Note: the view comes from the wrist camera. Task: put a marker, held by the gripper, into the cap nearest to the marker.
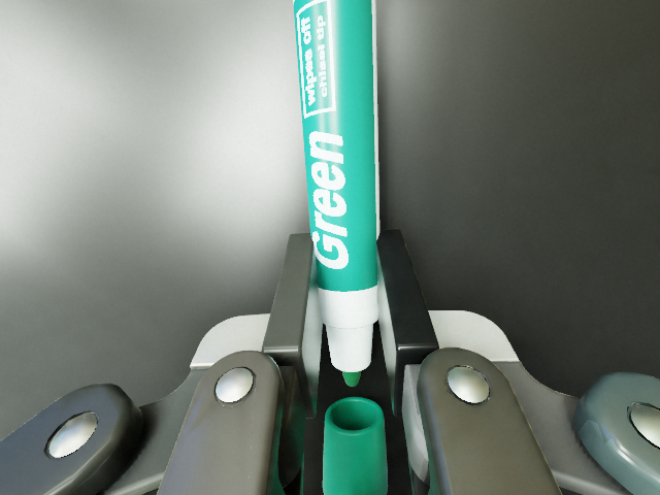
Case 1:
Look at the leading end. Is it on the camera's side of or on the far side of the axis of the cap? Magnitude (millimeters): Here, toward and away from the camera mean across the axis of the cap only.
3.0 mm to the far side
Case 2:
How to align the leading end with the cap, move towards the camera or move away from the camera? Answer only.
towards
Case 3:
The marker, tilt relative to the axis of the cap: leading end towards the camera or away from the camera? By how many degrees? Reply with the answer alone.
5° away
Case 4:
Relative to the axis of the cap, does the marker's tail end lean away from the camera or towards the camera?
towards
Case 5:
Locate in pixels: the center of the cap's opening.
(353, 413)
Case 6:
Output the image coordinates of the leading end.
(352, 383)
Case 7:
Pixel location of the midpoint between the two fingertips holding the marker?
(346, 260)
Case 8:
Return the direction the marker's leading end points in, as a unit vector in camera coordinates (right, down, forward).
[0.06, 0.98, 0.19]
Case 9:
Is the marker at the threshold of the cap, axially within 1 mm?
no
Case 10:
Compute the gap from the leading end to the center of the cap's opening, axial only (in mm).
7.0
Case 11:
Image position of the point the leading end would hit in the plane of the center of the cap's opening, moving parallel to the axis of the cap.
(353, 406)
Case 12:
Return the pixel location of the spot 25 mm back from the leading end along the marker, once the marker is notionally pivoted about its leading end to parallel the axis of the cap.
(345, 298)
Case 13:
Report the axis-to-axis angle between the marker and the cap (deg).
5
